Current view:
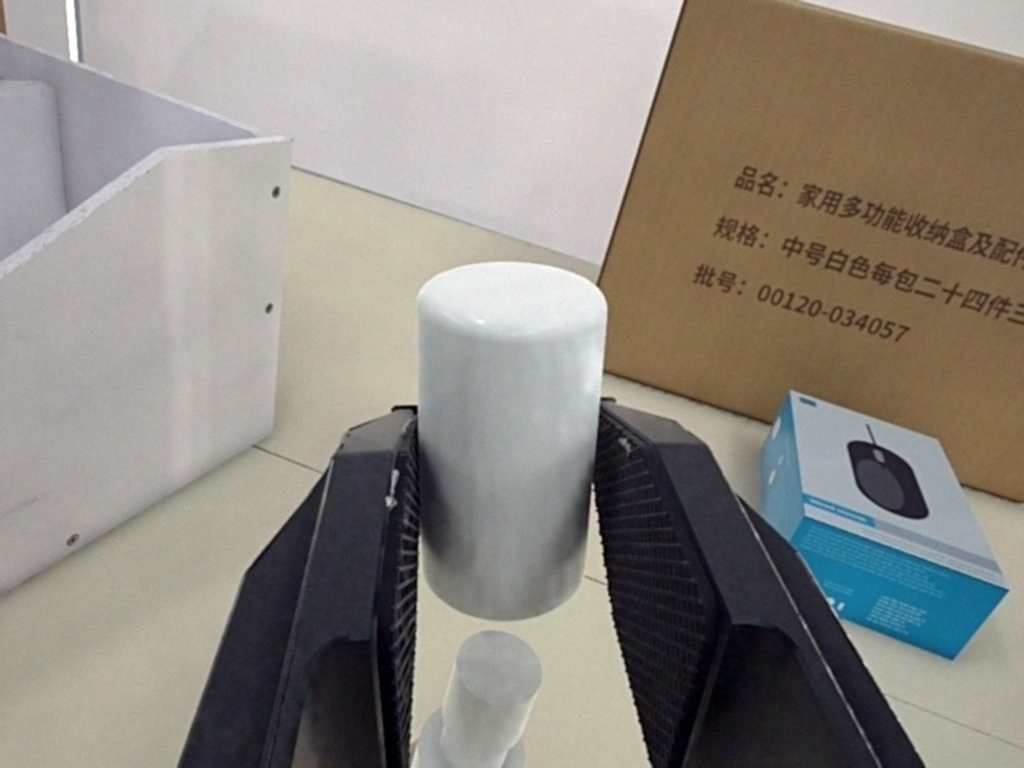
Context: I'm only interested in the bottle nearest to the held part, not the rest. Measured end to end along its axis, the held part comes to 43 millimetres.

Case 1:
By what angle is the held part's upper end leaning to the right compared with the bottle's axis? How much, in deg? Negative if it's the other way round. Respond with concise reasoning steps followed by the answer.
Lower end at (503, 561)
30 mm back along its center line: (509, 380)
If it were straight, that would be at (554, 390)
The difference has a component of 46.2 px to the left
At about 7.84 px/mm, that's 46.2 / 7.84 = 5.9 mm
Its upper end leans asin(5.9 / 30) = 11° that way, so its lower end points to the right
Answer: -11
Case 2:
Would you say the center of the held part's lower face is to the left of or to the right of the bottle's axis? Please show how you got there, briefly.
Lower end at (503, 561), bottle at (500, 662)
Gap along the axis ≈ 21.6 mm
Pushed straight on, it lands at (474, 657)
Its miss has a component of 26.7 px to the left
Scale that way ≈ 6.17 px/mm
Offset = 26.7 / 6.17 = 4.3 mm
Answer: left
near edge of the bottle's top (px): (489, 700)
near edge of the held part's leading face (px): (482, 621)
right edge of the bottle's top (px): (543, 677)
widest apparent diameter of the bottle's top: 89 px
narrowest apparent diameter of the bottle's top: 71 px
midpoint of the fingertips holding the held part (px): (501, 414)
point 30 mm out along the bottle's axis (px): (546, 525)
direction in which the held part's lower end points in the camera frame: [-0.03, 0.89, 0.46]
